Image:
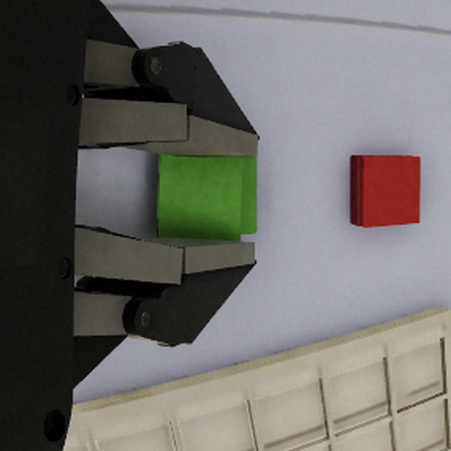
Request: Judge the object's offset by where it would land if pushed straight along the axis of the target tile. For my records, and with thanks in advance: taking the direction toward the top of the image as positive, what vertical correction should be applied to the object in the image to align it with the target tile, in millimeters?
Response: +2.4 mm
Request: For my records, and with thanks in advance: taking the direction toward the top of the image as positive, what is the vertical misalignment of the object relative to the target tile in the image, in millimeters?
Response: -2.4 mm
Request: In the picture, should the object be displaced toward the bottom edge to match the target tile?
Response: No
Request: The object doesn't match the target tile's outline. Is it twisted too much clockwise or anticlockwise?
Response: clockwise
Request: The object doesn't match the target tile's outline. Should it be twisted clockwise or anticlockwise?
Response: anticlockwise
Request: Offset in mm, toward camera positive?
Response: 8.2 mm
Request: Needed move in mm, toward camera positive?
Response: -8.2 mm
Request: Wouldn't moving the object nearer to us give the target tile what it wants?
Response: No
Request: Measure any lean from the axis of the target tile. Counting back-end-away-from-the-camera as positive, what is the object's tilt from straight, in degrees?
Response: -8 degrees
